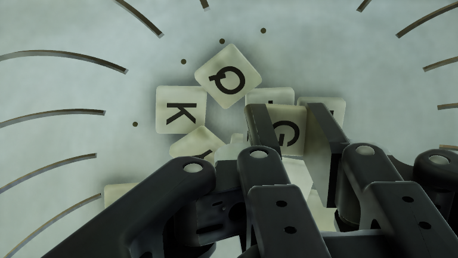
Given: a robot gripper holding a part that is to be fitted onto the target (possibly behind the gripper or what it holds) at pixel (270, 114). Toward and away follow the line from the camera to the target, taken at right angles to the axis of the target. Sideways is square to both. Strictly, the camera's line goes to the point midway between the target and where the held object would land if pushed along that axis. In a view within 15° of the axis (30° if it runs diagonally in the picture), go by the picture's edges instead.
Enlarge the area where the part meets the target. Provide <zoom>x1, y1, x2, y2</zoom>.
<zoom>210, 50, 330, 170</zoom>
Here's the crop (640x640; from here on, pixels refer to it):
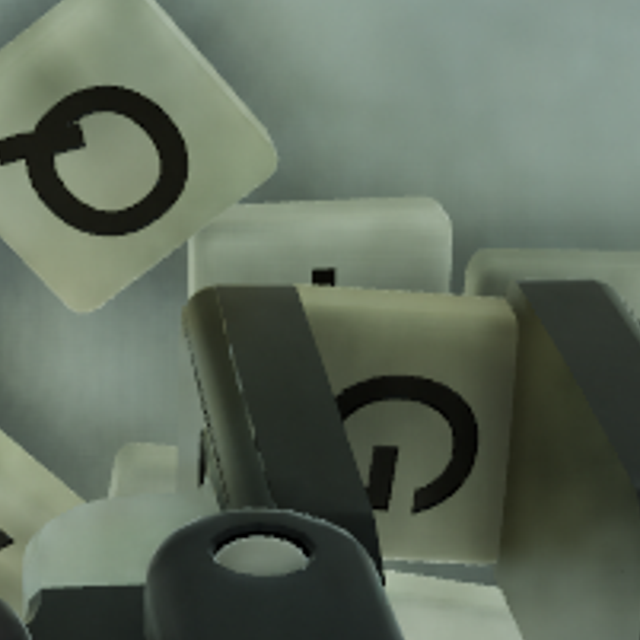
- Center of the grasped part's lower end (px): x=384, y=412
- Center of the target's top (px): x=323, y=342
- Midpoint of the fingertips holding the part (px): x=386, y=413
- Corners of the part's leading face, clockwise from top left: x=269, y=278, x=540, y=297, x=493, y=539, x=233, y=524
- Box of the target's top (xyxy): [193, 214, 457, 465]
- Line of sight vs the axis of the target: 26°
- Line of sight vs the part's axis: 28°
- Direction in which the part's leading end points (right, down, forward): [-0.07, -0.44, 0.90]
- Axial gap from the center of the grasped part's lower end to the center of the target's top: 10.5 mm
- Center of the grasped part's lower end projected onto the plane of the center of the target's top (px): x=357, y=351

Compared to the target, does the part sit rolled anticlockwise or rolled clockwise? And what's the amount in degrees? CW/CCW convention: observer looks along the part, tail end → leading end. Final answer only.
7° clockwise

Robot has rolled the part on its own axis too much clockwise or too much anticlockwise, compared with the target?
clockwise

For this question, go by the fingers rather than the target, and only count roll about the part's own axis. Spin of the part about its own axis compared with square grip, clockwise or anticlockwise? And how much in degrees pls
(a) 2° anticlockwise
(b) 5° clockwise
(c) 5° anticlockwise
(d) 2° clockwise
b

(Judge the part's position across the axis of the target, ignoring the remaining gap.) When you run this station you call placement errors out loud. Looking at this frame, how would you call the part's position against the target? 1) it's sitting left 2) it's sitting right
2

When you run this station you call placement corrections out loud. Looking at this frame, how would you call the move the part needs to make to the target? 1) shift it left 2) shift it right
1

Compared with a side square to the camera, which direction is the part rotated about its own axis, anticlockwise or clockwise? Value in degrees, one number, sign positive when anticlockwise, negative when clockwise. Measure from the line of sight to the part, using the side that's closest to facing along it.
-28

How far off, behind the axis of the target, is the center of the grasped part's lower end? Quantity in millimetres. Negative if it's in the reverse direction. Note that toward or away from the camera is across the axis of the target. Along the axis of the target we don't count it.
1.8

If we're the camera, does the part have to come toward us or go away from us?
toward us
